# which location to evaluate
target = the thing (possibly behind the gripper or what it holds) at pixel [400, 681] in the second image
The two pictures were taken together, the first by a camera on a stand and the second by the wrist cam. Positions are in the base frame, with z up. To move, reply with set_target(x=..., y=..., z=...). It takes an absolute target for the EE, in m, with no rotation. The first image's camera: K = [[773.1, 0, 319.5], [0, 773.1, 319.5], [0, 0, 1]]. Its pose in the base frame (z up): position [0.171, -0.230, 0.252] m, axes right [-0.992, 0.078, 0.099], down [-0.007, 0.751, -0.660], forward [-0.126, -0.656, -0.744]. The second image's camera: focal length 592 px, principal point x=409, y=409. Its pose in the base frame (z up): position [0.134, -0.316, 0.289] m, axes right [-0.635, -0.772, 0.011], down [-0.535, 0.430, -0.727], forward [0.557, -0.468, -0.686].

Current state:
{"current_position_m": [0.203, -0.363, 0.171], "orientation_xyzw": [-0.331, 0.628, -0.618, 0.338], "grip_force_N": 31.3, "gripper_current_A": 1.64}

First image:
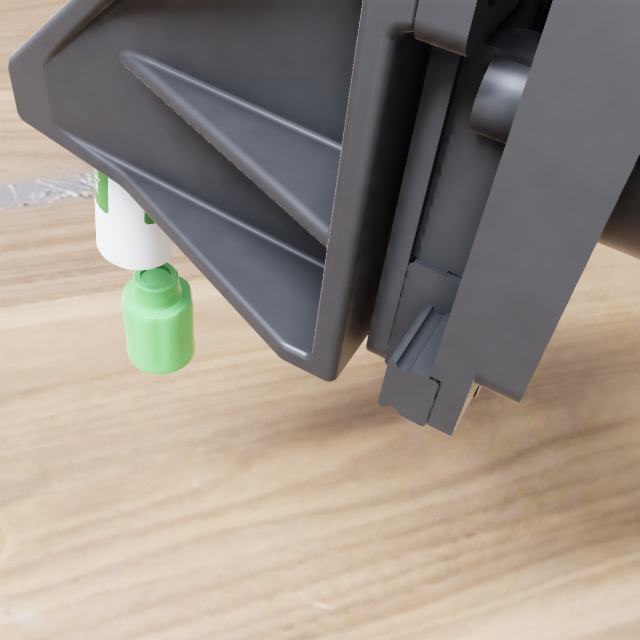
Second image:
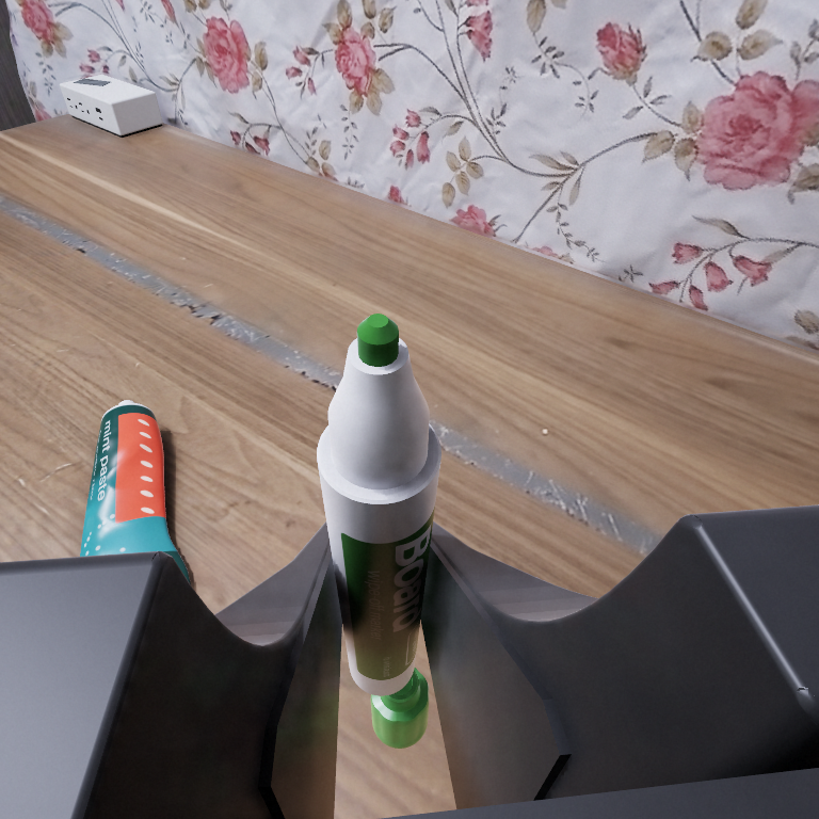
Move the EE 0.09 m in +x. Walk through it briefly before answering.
Now at [0.203, -0.363, 0.171]
Move by [0.090, 0.000, 0.000]
x: 0.203 + 0.090 = 0.293
y: -0.363 + 0.000 = -0.363
z: 0.171 + 0.000 = 0.171
So: set_target(x=0.293, y=-0.363, z=0.171)
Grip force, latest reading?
31.3 N
